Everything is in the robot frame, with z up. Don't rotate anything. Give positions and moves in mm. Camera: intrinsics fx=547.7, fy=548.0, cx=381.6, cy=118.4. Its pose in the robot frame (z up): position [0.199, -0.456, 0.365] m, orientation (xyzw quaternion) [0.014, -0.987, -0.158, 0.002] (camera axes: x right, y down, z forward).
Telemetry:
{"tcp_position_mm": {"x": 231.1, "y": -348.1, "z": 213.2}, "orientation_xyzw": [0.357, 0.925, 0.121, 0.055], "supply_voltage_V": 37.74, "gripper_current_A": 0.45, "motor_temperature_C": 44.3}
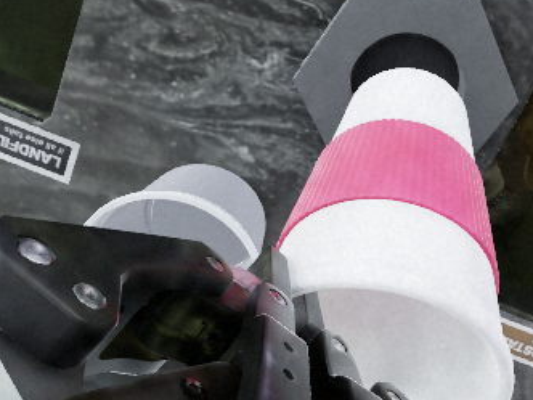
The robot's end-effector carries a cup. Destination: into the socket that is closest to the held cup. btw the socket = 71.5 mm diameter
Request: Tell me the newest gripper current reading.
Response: 0.45 A

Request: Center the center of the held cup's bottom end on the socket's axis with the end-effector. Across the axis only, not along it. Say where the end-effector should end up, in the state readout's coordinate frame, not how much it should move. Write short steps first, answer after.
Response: Now at {"x": 231.1, "y": -348.1, "z": 213.2}
Move by {"x": -0.3, "y": -9.3, "z": 0.0}
x: 231.1 - 0.3 = 230.8
y: -348.1 - 9.3 = -357.4
z: 213.2 + 0.0 = 213.2
=> {"x": 230.8, "y": -357.4, "z": 213.2}

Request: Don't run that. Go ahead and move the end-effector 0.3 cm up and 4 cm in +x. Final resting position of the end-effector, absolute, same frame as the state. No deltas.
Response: {"x": 271.1, "y": -348.1, "z": 216.2}
